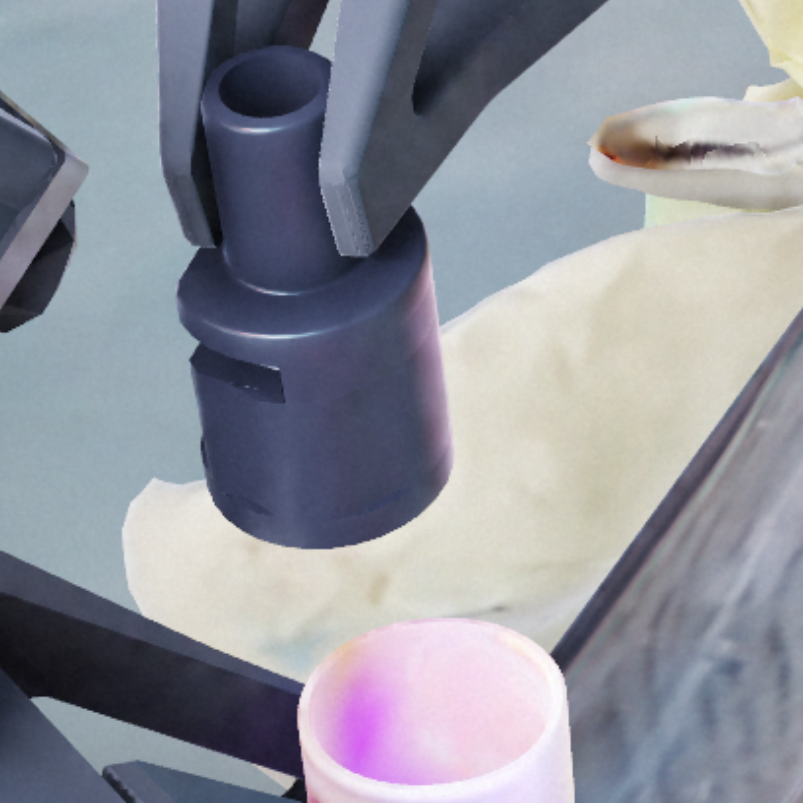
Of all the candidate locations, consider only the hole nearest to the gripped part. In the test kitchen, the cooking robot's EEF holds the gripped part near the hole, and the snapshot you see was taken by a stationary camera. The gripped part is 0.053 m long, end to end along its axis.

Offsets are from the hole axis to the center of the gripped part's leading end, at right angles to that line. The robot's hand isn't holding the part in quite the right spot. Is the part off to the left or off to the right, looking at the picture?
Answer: It's off to the left.

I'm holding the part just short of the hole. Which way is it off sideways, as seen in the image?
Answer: Left.

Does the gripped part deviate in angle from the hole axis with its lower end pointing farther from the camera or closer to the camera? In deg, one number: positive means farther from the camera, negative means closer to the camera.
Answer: 6

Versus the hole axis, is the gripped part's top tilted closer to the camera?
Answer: Yes

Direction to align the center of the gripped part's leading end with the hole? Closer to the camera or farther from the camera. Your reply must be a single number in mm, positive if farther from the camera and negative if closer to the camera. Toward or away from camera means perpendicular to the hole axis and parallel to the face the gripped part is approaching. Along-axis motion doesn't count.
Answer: -1.9

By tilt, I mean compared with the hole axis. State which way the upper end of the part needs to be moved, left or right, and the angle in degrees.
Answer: Right, 2 degrees

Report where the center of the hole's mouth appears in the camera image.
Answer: (431, 701)

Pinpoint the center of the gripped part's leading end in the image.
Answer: (331, 466)

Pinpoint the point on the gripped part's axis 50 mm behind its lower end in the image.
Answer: (273, 106)

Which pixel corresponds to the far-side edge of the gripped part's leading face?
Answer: (322, 383)

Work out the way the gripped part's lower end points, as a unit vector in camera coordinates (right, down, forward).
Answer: [0.10, 0.75, 0.66]

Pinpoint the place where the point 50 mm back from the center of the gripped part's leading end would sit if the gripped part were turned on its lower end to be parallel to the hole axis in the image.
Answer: (283, 75)

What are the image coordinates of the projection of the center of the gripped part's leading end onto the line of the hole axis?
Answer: (407, 468)

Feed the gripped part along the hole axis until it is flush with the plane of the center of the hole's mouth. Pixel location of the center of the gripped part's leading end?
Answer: (358, 699)
